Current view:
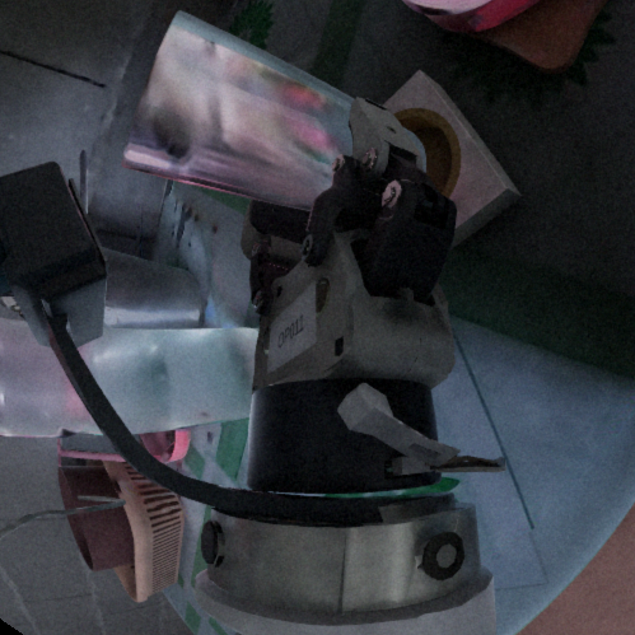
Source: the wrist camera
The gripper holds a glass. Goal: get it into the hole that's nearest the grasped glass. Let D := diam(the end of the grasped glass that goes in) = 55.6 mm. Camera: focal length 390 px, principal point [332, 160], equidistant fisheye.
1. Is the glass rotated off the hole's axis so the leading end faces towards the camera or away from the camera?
Towards
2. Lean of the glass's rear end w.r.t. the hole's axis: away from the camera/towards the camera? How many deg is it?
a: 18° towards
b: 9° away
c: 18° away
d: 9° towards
c
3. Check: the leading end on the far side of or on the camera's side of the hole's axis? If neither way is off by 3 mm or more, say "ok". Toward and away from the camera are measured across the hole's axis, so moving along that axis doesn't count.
Camera's side
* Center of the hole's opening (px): [406, 164]
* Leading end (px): [394, 177]
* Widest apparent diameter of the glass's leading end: 94 px
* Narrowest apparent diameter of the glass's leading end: 56 px
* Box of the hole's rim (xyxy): [366, 116, 451, 214]
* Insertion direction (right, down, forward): [0.67, 0.22, 0.71]
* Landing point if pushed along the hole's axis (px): [406, 181]
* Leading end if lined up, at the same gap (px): [394, 160]
